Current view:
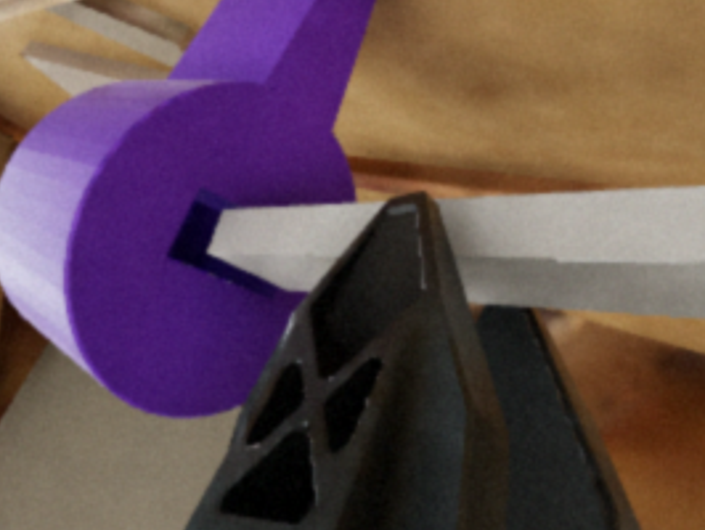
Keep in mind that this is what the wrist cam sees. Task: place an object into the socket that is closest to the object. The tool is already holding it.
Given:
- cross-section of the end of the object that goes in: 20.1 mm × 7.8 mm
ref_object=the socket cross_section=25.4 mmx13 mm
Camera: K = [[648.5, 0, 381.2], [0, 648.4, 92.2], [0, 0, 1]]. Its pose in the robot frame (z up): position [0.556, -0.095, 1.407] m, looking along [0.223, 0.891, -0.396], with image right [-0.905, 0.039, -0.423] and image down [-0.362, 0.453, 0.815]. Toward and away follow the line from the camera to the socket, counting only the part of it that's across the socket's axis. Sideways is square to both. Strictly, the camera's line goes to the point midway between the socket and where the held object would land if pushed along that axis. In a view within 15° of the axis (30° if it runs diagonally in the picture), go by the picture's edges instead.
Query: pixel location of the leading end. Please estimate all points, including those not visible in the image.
(255, 251)
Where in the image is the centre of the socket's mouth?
(238, 245)
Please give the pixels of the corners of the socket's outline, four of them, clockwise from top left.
(200, 186), (300, 236), (273, 300), (165, 256)
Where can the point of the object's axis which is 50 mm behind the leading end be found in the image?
(500, 256)
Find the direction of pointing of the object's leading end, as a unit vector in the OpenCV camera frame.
[-0.76, 0.14, 0.63]
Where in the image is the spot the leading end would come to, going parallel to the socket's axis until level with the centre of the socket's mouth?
(240, 246)
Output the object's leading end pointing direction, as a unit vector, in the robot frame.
[0.78, 0.60, 0.19]
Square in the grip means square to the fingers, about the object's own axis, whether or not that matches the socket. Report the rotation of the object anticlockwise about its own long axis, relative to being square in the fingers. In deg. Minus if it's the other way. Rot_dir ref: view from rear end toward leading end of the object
7
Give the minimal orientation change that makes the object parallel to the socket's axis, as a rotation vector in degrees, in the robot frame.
[-6, 9, -1]
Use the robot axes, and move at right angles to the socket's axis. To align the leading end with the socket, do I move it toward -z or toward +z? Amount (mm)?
0 mm
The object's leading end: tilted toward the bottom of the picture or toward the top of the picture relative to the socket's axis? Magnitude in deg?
down, 11 deg
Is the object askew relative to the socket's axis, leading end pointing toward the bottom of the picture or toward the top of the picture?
down
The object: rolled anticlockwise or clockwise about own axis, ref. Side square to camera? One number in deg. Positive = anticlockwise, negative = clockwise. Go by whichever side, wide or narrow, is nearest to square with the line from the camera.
-19
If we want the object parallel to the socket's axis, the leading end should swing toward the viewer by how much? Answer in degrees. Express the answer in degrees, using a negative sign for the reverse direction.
-1
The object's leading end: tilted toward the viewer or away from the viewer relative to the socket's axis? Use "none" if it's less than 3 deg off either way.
none
